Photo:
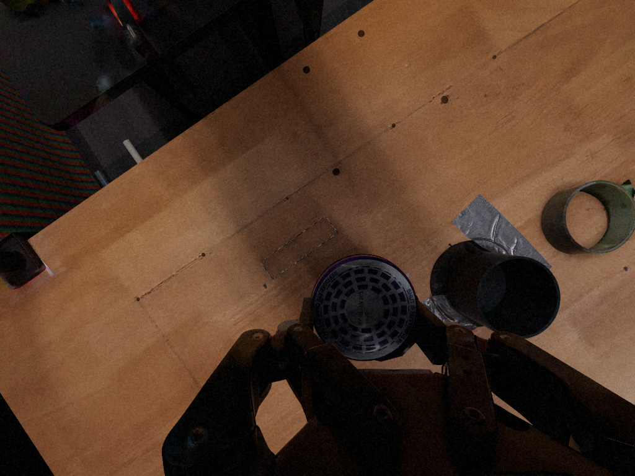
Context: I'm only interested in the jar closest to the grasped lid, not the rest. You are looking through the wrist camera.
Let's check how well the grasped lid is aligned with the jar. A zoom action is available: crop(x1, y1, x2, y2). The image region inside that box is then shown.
crop(260, 200, 480, 420)
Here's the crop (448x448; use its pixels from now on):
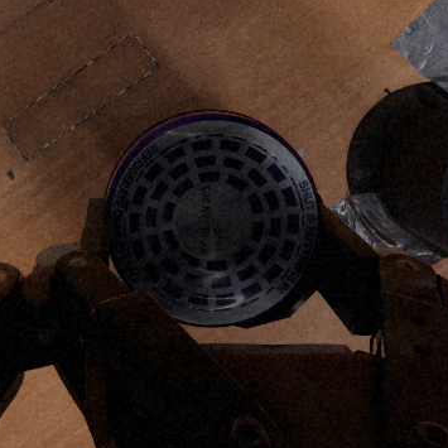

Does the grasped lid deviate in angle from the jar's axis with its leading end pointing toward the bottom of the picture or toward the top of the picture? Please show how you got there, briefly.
Leading end at (207, 213)
10 mm back along its center line: (214, 224)
If it were straight, that would be at (213, 222)
The difference has a component of 1.5 px toward the bottom of the picture
At about 3.35 px/mm, that's 1.5 / 3.35 = 0.4 mm
Its tail end leans asin(0.4 / 10) = 2° that way, so its leading end points toward the top of the picture
Answer: up

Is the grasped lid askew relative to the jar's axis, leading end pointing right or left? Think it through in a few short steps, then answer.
Leading end at (207, 213)
10 mm back along its center line: (214, 224)
If it were straight, that would be at (213, 222)
The difference has a component of 1.3 px right
At about 3.37 px/mm, that's 1.3 / 3.37 = 0.4 mm
Its tail end leans asin(0.4 / 10) = 2° that way, so its leading end points left
Answer: left

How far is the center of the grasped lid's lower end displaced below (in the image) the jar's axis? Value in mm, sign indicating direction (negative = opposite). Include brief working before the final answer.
Leading end at (207, 213), jar at (245, 241)
Gap along the axis ≈ 13.3 mm
Pushed straight on, it lands at (201, 201)
Its miss has a component of 39.3 px toward the top of the picture
Scale that way ≈ 2.89 px/mm
Offset = 39.3 / 2.89 = 13.6 mm
Answer: -13.6
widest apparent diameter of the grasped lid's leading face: 211 px
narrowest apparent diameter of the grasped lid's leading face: 205 px
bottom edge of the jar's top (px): (244, 329)
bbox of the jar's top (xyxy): [158, 155, 332, 327]
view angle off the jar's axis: 23 degrees
